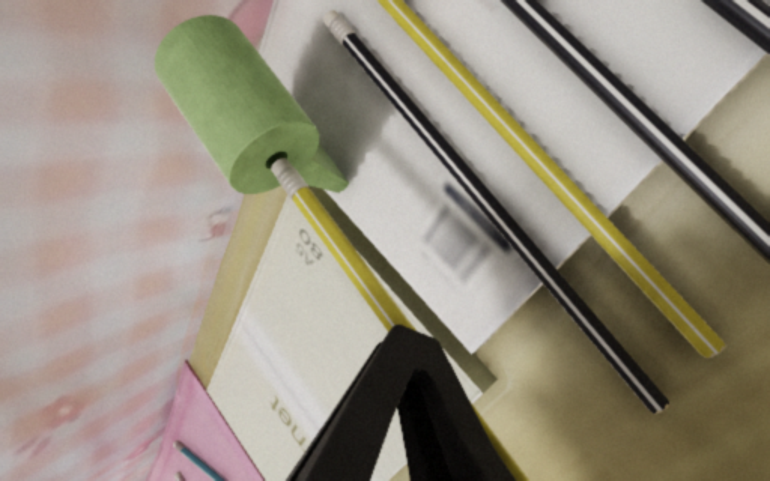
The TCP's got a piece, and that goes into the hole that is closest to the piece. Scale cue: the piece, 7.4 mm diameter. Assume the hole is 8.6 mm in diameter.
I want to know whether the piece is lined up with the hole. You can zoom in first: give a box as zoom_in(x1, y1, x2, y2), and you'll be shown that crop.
zoom_in(220, 100, 380, 260)
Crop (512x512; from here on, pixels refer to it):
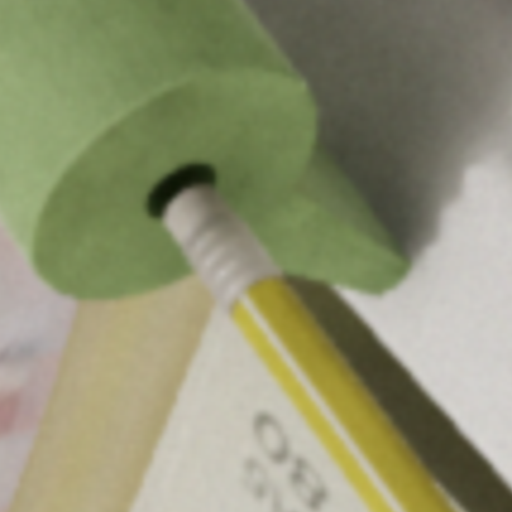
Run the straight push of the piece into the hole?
No. Tilt the piece's tail end 6.2 degrees away from the camera, pivoting on its leading end. Move the piece 0.3 cm towards the camera. Then slide it straight in.
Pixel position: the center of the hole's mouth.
[181, 191]
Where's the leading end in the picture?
[188, 204]
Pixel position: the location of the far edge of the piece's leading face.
[199, 218]
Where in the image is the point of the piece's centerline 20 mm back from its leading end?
[283, 333]
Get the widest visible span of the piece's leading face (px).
61
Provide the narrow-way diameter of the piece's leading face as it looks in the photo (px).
37
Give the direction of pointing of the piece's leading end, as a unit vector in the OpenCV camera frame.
[-0.58, -0.73, 0.36]
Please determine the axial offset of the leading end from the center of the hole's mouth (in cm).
0.0
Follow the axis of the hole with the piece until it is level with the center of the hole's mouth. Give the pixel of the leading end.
[187, 202]
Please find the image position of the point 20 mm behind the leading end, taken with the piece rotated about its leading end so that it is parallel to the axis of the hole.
[287, 342]
